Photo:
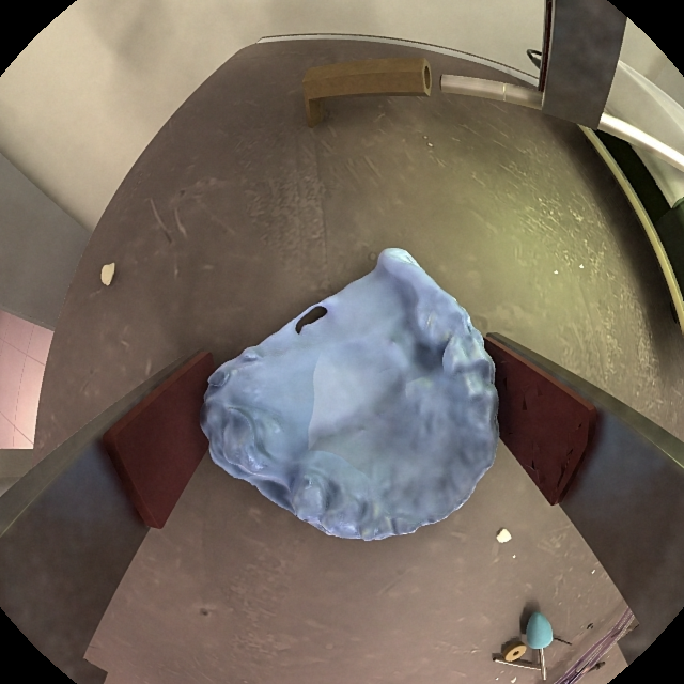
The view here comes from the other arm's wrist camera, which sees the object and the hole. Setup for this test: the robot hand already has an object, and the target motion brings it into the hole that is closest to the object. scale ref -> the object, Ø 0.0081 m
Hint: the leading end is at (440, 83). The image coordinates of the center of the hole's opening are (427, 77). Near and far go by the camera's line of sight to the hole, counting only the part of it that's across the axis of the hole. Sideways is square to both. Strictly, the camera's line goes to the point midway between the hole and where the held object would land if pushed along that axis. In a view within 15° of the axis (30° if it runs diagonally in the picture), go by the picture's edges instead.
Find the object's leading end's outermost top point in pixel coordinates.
(440, 74)
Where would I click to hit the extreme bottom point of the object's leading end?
(440, 91)
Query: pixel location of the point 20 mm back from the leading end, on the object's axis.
(490, 89)
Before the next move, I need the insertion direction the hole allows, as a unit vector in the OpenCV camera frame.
[-0.89, -0.26, 0.37]
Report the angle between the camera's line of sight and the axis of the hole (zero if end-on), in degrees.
78
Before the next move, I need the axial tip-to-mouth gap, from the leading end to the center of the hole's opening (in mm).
4.2
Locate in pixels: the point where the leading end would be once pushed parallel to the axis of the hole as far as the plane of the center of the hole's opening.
(430, 82)
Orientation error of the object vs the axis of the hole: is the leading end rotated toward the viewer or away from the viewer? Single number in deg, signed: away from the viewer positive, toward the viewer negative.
-1
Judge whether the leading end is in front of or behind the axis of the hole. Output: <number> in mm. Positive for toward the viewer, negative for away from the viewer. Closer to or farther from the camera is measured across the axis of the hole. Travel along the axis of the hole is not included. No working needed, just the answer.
-5.9
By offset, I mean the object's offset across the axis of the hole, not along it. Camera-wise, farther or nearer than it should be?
Farther
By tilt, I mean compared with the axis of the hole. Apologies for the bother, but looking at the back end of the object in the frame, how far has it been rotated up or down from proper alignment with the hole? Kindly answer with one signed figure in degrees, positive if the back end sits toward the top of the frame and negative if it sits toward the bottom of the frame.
-2°
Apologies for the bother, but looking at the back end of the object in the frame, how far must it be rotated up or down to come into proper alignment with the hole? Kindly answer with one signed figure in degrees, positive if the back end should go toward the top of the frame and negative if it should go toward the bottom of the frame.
+2°
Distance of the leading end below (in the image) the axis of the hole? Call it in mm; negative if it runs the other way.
2.2
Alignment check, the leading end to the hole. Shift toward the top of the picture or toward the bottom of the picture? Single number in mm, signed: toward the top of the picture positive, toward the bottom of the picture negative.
2.2
